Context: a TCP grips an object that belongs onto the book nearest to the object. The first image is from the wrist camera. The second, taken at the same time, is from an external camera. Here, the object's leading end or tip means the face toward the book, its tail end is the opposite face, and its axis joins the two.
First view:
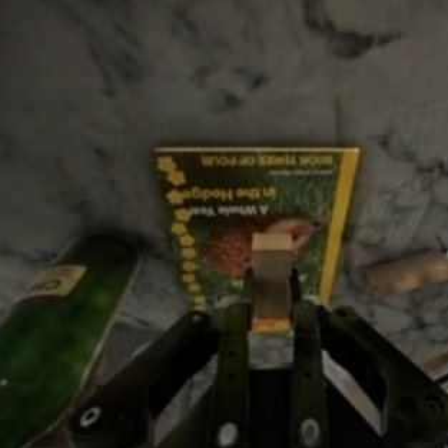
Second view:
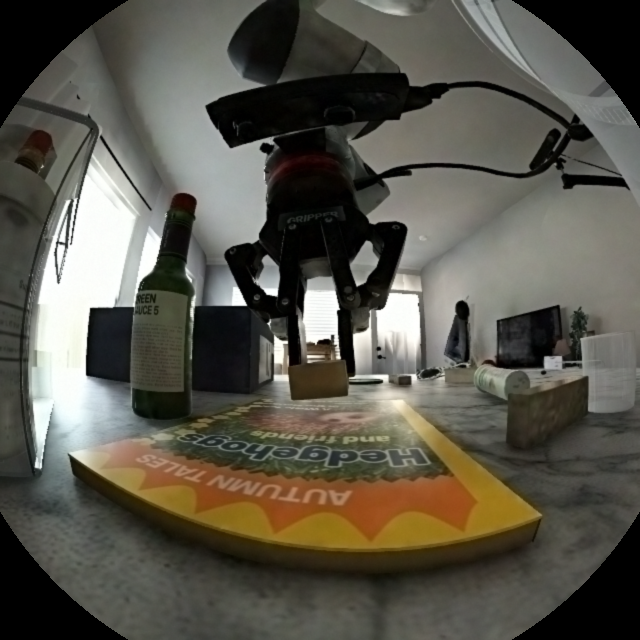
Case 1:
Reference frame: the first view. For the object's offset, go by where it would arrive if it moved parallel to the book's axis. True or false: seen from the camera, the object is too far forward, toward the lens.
True
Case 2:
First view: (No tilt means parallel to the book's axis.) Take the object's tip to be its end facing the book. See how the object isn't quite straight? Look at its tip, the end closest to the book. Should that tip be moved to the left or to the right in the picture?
Left
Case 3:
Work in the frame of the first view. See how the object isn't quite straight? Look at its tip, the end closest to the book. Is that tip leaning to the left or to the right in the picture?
Right
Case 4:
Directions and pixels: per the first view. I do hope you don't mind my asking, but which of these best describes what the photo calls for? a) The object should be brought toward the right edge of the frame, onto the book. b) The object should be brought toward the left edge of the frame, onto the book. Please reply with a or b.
b
